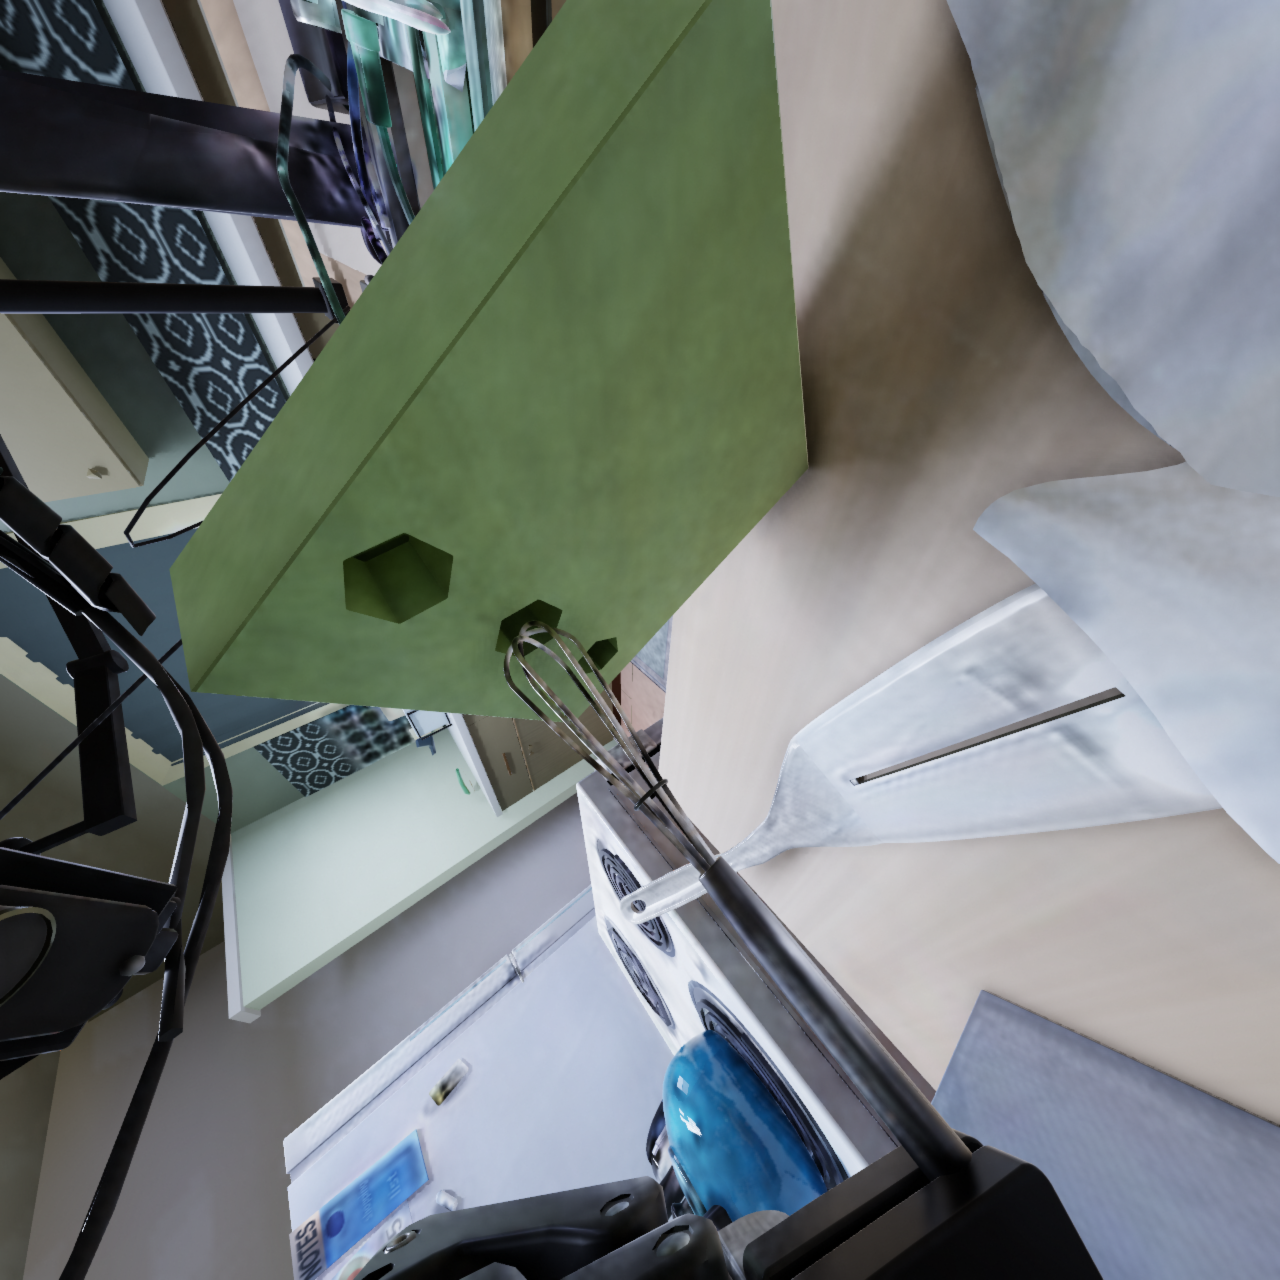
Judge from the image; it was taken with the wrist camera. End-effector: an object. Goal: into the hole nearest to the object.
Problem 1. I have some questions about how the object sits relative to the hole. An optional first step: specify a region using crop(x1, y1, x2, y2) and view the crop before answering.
crop(380, 510, 780, 910)
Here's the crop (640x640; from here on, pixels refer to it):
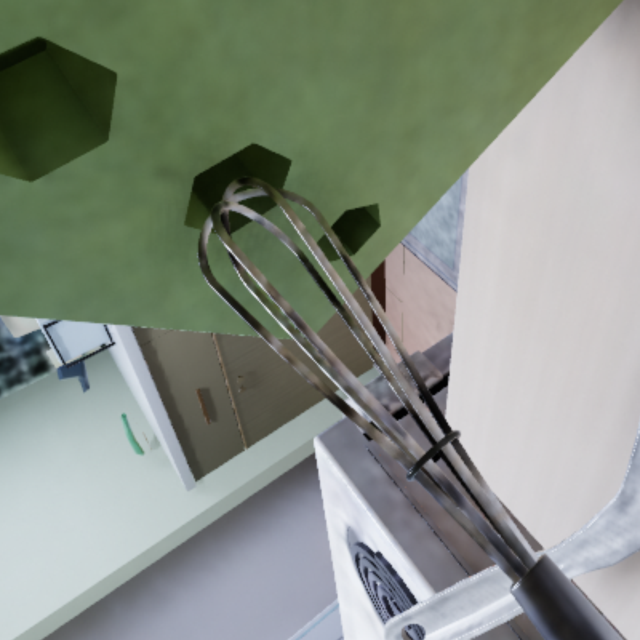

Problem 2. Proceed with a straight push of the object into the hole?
No. Tilt the object's rear end 4° closer to the camera, pivoting on its leading end. Shift the object 2.2 mm right and 5.7 mm farther from the camera. Then guide it straight in.

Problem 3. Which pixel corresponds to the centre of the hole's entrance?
(239, 191)

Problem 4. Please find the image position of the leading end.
(224, 195)

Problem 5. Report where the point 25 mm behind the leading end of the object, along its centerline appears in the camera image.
(322, 317)

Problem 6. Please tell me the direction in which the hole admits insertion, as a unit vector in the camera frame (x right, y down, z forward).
[-0.62, -0.64, 0.45]
